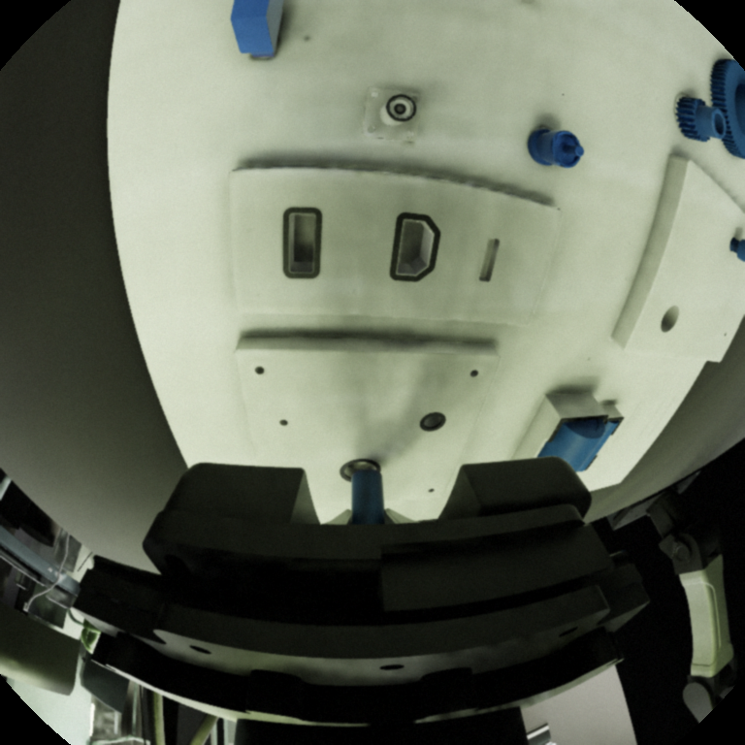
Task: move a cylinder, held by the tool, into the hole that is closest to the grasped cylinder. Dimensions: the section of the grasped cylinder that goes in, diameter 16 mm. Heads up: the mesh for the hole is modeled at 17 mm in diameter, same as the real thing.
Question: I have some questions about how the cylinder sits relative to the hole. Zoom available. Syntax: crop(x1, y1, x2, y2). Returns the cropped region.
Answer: crop(310, 440, 420, 550)
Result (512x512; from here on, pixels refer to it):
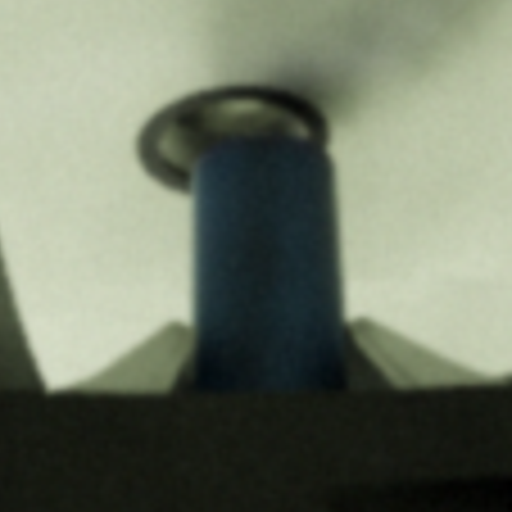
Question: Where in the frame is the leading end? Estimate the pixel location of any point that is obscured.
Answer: (264, 171)
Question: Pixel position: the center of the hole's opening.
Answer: (233, 145)
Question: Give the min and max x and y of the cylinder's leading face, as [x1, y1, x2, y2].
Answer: [192, 129, 336, 210]
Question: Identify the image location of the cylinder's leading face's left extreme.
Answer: (192, 174)
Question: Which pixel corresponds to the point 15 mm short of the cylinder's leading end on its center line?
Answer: (267, 286)
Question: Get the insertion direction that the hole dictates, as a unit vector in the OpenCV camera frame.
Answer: [-0.11, -0.60, 0.79]
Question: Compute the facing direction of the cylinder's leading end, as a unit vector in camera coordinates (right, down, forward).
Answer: [-0.03, -0.60, 0.80]
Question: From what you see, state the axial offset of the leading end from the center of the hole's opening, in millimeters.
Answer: 6.5
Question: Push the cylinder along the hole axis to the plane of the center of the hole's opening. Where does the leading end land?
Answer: (258, 125)
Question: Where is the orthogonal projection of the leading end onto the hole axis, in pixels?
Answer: (238, 191)
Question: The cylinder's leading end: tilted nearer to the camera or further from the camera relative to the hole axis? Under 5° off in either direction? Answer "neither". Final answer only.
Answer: neither
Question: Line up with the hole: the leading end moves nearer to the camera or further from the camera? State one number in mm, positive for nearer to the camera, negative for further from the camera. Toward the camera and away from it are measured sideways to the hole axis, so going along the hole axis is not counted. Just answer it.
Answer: -3.4
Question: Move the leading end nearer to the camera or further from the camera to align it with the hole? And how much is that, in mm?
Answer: 3.4 mm further
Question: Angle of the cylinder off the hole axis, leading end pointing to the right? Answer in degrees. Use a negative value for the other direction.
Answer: 4
